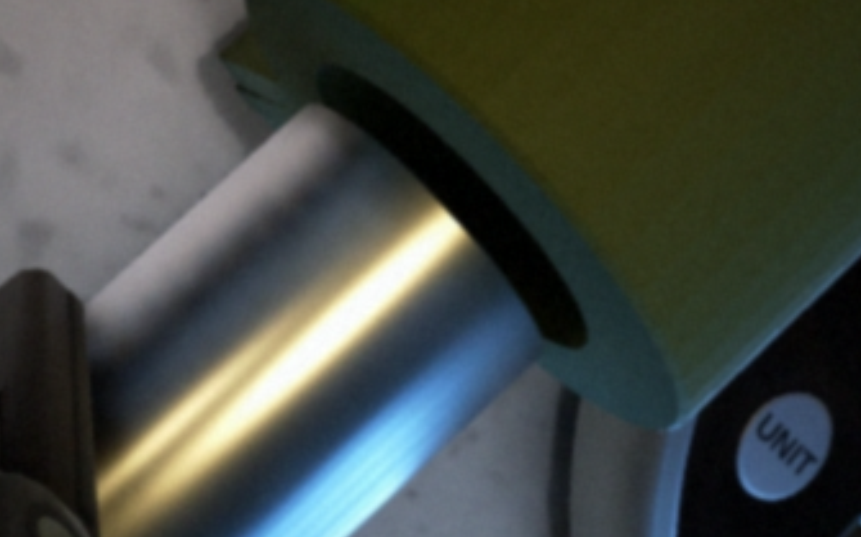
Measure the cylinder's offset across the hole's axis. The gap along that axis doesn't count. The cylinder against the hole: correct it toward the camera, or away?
toward the camera
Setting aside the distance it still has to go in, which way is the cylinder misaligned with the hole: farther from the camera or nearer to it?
Farther
